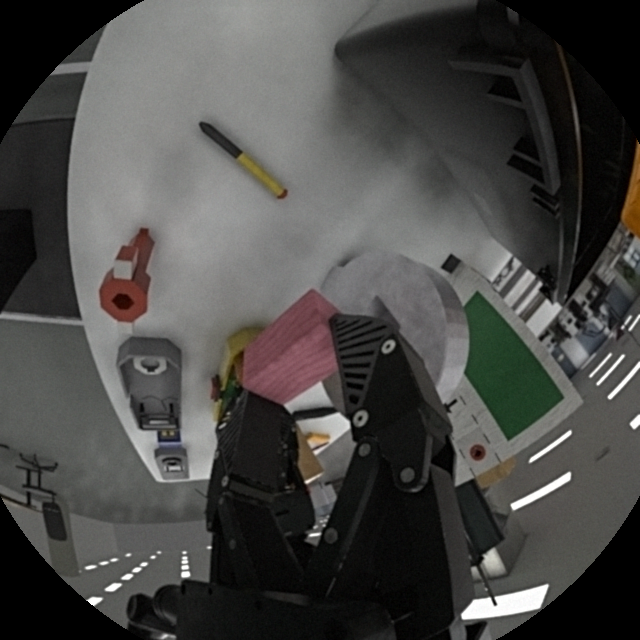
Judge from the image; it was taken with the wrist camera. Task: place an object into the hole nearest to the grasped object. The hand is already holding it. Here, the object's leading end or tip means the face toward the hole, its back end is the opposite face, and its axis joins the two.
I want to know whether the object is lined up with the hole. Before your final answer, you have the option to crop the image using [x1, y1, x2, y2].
[240, 200, 510, 470]
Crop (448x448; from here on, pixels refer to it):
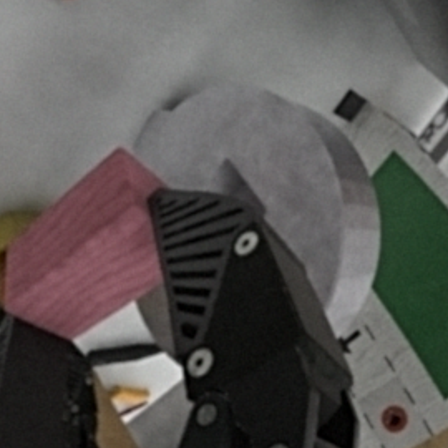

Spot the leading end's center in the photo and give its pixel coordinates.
[125, 269]

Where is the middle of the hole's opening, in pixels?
[207, 232]

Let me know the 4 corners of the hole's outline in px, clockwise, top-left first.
[226, 156], [268, 211], [187, 302], [159, 248]

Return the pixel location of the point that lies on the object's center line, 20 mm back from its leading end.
[87, 247]

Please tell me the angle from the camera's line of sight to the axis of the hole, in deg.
45

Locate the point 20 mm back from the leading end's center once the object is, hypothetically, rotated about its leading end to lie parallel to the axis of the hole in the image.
[78, 270]

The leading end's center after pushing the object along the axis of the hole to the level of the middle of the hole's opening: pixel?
[216, 266]

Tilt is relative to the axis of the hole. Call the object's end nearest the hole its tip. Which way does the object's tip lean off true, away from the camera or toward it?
Away

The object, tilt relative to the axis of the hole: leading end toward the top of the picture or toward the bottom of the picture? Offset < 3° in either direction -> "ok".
Down

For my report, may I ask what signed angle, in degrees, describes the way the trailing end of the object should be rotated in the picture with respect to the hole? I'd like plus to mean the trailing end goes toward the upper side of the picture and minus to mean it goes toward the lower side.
-26°

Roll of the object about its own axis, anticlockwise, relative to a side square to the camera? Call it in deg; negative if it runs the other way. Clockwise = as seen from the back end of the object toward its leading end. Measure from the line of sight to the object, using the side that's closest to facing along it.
-34

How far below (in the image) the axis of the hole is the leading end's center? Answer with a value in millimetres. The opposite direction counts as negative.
16.0

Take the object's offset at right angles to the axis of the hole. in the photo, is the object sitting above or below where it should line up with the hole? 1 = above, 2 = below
2

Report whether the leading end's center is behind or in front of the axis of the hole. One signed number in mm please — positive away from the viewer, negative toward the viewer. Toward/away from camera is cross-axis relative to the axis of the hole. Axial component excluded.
-6.2
